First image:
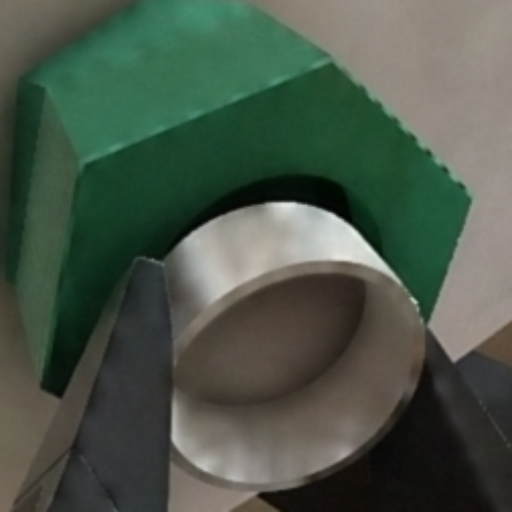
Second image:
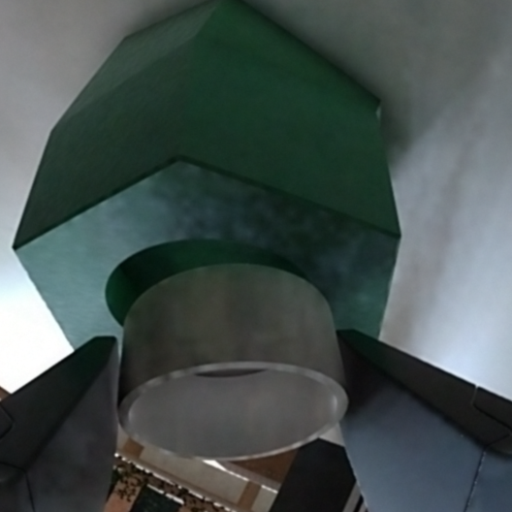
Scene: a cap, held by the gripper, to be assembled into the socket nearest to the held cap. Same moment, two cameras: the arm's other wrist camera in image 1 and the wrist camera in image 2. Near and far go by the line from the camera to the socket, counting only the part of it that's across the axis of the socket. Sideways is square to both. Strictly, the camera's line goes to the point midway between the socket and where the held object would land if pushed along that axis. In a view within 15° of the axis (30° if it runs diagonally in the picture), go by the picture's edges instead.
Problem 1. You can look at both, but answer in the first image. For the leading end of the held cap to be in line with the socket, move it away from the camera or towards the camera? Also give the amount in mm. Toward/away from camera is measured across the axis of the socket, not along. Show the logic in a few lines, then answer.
The first image: leading end at (255,309), socket at (268,293)
The second image: leading end at (228,323), socket at (210,307)
Let g be the gap along the axis, d the offset away from the first image's camera, and s the offset to the right in the first image
s ≈ -3.0 mm
In the first image it looks 0.9 mm out along the axis: 0.62 g + 0.78 d + 0.01 s = 0.9
In the second image it looks 2.6 mm out along the axis: 0.84 g - 0.33 d + 0.43 s = 2.6
Solving: g = 3.9 mm, d = -1.9 mm
Answer: away, 1.9 mm
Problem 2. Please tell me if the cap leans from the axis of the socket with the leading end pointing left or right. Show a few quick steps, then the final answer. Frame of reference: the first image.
Leading end at (255,309)
10 mm back along its center line: (273,347)
If it were straight, that would be at (280,345)
The difference has a component of 6.0 px left
At about 7.03 px/mm, that's 6.0 / 7.03 = 0.9 mm
Its rear end leans asin(0.9 / 10) = 5° that way, so its leading end points right
Answer: right
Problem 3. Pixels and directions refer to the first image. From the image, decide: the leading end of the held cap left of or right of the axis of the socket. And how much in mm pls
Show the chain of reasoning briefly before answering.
Leading end at (255,309), socket at (268,293)
Gap along the axis ≈ 3.9 mm
Pushed straight in, it lands at (247,296)
Its miss has a component of 19.2 px left
Scale that way ≈ 6.43 px/mm
Offset = 19.2 / 6.43 = 3.0 mm
Answer: left, 3.0 mm
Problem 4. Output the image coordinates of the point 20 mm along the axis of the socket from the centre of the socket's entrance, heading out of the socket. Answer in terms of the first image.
(319,366)
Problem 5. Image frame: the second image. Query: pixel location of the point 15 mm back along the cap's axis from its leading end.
(232,396)
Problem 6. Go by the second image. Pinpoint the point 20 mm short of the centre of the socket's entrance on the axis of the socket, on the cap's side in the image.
(204,405)
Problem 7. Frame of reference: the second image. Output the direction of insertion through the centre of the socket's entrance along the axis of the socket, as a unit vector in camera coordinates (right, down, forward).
[0.08, -0.80, 0.59]
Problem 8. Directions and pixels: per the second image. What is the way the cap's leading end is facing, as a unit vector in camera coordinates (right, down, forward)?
[-0.01, -0.78, 0.62]
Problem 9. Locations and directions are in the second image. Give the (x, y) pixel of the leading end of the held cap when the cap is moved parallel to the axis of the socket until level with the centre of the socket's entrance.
(228,305)
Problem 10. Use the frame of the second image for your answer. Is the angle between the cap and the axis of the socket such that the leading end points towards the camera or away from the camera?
away
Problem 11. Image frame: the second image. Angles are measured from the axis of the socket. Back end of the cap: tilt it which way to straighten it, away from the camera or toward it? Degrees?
Away from the camera, 2°
